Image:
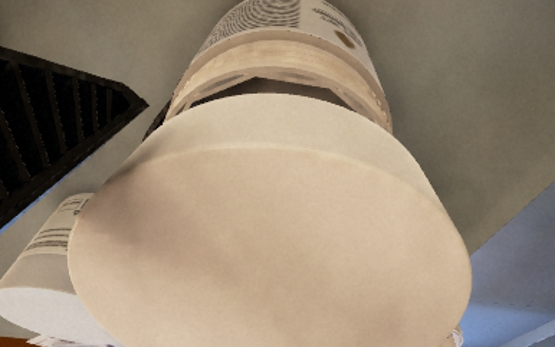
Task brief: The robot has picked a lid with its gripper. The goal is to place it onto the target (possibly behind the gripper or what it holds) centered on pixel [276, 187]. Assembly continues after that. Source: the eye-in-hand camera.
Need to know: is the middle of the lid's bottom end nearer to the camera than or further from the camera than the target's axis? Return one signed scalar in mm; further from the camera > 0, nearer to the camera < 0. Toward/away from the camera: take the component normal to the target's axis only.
-1

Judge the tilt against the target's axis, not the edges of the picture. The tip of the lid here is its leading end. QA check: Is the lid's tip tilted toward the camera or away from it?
The tip is tilted 8° away from the camera.

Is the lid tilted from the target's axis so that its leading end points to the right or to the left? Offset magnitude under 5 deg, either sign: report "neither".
neither
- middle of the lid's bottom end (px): [276, 249]
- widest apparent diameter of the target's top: 240 px
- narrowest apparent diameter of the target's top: 186 px
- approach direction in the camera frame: [0.04, -0.74, 0.67]
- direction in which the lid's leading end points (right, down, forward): [0.04, -0.64, 0.77]
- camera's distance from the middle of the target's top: 12.3 cm
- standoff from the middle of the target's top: 32 mm
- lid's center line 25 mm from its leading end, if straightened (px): [270, 320]
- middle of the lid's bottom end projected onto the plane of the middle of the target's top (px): [281, 185]
